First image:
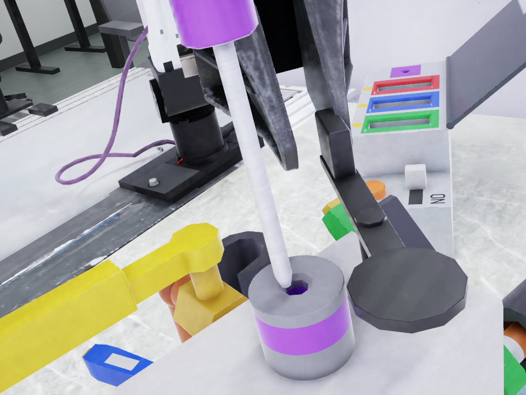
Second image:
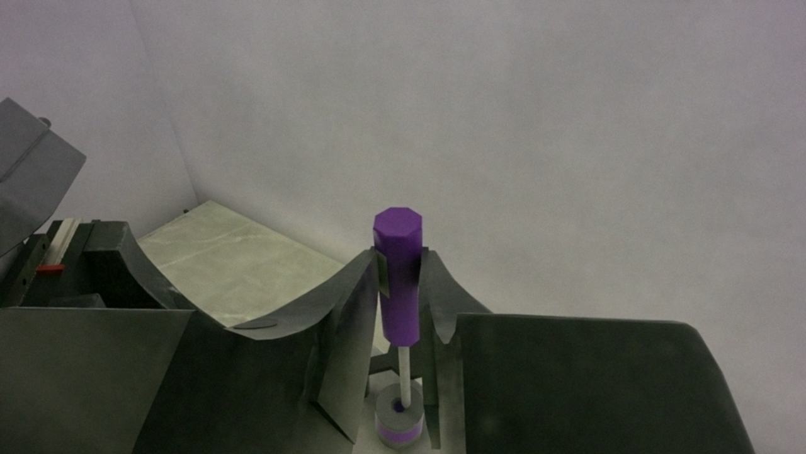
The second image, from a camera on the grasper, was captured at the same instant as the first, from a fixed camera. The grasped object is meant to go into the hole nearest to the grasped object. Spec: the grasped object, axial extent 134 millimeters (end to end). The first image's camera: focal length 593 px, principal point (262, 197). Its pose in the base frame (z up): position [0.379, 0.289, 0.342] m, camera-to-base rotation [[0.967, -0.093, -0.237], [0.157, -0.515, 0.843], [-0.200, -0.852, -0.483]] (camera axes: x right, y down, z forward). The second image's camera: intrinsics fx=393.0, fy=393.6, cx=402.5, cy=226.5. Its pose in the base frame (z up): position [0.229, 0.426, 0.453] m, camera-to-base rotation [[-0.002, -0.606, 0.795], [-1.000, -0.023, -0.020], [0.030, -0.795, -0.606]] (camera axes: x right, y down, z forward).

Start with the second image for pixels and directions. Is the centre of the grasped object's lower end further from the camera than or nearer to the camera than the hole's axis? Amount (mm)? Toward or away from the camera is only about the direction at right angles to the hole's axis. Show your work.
The second image: lower end at (406, 406), hole at (399, 405)
The first image: lower end at (286, 285), hole at (295, 283)
Let g be the gap along the axis, d the offset away from the second image's camera, and s the offset to the right in the second image
s ≈ 3.7 mm
In the second image it looks -0.2 mm out along the axis: 0.47 g + 0.88 d - 0.01 s = -0.2
In the first image it looks 0.0 mm out along the axis: 0.79 g - 0.19 d - 0.58 s = 0.0
Solving: g = 2.4 mm, d = -1.4 mm
Answer: 1.4 mm nearer
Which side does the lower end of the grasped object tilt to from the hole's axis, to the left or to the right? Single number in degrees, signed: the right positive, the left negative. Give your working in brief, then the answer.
Lower end at (406, 406)
50 mm back along its center line: (404, 356)
If it were straight, that would be at (409, 352)
The difference has a component of 5.6 px to the left
At about 2.07 px/mm, that's 5.6 / 2.07 = 2.7 mm
Its top leans asin(2.7 / 50) = 3° that way, so its lower end points to the right
Answer: 3
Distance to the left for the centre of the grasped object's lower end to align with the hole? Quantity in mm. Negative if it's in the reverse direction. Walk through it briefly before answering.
Lower end at (406, 406), hole at (399, 405)
Gap along the axis ≈ 2.4 mm
Pushed straight in, it lands at (406, 408)
Its miss has a component of 6.5 px to the right
Scale that way ≈ 1.76 px/mm
Offset = 6.5 / 1.76 = 3.7 mm
Answer: 3.7
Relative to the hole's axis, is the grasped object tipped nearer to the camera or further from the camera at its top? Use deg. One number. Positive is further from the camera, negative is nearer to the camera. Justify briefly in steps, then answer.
Lower end at (406, 406)
50 mm back along its center line: (404, 356)
If it were straight, that would be at (409, 352)
The difference has a component of 4.0 px nearer to the camera
At about 1.79 px/mm, that's 4.0 / 1.79 = 2.2 mm
Its top leans asin(2.2 / 50) = 3° that way, so its lower end points further from the camera
Answer: -3
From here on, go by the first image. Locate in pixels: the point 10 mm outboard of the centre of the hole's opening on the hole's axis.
(289, 255)
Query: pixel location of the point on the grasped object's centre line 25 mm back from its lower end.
(266, 208)
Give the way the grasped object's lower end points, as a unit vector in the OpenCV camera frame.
[0.23, 0.88, 0.42]
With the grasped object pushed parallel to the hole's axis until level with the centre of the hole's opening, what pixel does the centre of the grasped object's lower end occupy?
(288, 292)
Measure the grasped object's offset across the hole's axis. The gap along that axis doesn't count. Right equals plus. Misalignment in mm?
-2.6 mm
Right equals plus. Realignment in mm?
2.6 mm
